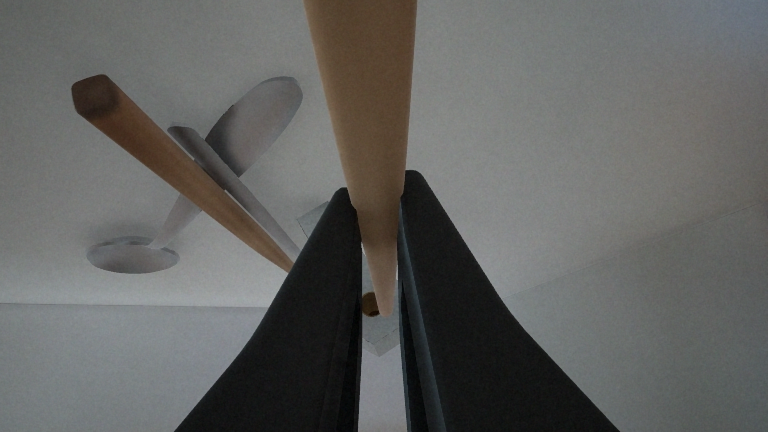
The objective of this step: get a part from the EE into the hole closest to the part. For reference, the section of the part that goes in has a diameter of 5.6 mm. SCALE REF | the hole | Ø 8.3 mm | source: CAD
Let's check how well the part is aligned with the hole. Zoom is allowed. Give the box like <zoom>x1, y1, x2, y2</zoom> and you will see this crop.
<zoom>340, 270, 440, 370</zoom>
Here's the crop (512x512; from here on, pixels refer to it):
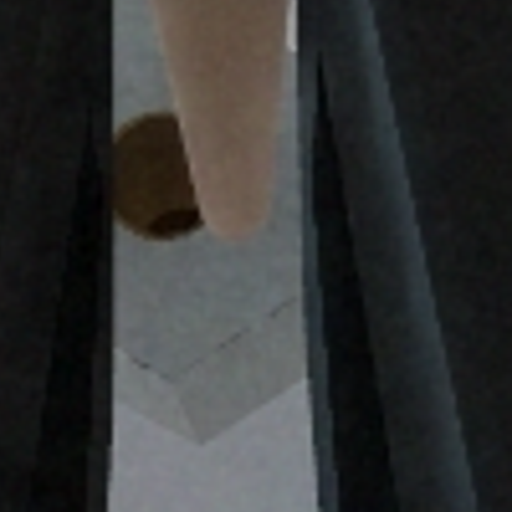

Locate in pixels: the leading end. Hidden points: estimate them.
(235, 206)

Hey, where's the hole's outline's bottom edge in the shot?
(162, 235)

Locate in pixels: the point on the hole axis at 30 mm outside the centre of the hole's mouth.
(139, 85)

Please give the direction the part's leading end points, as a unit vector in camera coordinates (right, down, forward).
[0.02, 0.35, 0.94]

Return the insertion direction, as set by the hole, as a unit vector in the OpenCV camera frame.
[0.02, 0.35, 0.94]

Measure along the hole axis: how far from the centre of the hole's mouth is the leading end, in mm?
Unclear when looking along the axis: probably 7 to 26 mm. A look from the side would help.

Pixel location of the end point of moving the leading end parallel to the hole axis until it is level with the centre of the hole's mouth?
(240, 243)

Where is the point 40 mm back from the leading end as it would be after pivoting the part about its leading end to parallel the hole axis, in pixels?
(219, 71)

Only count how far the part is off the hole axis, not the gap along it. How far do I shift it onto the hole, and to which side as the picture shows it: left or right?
5 mm to the left

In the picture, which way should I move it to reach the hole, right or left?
left

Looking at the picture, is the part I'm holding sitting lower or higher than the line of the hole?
lower

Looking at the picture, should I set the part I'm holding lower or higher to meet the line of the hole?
higher

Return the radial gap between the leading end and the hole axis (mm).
7 mm
